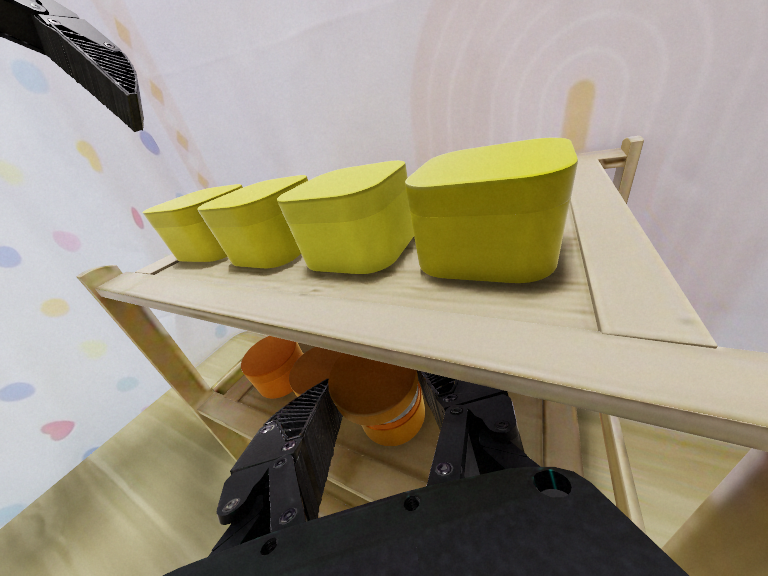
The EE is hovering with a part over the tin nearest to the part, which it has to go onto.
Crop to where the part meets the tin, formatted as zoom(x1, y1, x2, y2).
zoom(300, 280, 560, 540)
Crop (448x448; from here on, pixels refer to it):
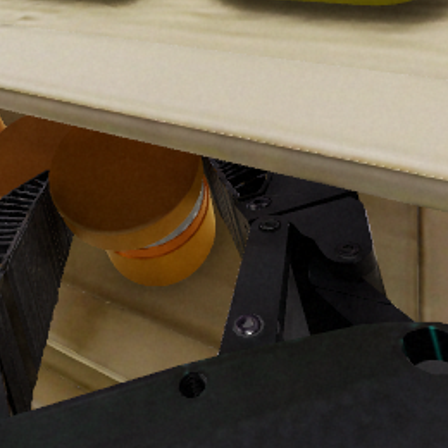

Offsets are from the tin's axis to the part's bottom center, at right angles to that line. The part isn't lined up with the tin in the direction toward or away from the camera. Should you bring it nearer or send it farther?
Farther

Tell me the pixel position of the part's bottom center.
(129, 176)

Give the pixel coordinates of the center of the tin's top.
(146, 189)

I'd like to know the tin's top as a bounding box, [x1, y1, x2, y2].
[89, 141, 204, 248]

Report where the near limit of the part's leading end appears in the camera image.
(153, 244)

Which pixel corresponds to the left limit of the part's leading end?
(59, 206)

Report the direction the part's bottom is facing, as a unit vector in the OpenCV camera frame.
[0.21, 0.79, 0.58]

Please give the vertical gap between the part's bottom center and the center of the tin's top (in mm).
32.9 mm

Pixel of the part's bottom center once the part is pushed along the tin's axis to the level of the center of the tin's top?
(149, 227)

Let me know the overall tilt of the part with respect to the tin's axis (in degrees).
2.3°
